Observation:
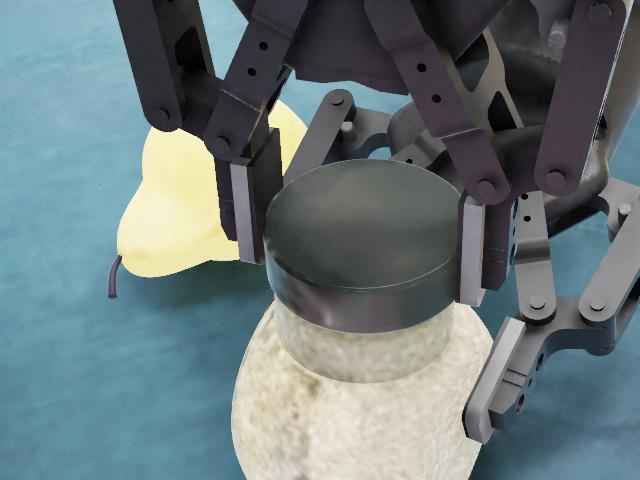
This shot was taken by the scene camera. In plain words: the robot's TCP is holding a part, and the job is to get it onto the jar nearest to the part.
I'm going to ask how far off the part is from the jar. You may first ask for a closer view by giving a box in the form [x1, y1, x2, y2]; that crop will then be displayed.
[170, 60, 560, 450]
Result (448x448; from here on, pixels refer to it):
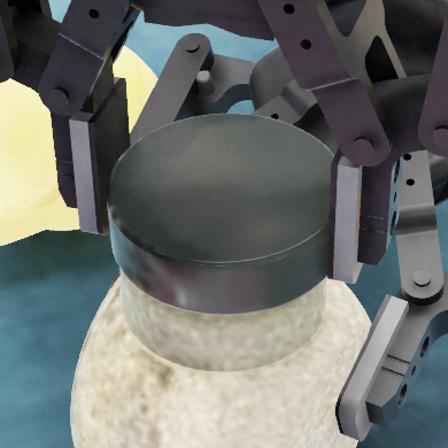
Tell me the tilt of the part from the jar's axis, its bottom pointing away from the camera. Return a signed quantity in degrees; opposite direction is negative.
1
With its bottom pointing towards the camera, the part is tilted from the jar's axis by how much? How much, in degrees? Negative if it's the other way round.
-1
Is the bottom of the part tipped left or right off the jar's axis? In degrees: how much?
Right, 1°
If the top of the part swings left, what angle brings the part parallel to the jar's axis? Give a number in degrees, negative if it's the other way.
-1
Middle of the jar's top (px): [223, 252]
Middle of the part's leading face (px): [227, 235]
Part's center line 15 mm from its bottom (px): [225, 191]
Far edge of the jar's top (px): [222, 187]
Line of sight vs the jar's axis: 49°
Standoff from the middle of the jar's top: 4.9 mm
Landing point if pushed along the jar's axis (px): [227, 249]
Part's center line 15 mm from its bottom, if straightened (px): [227, 190]
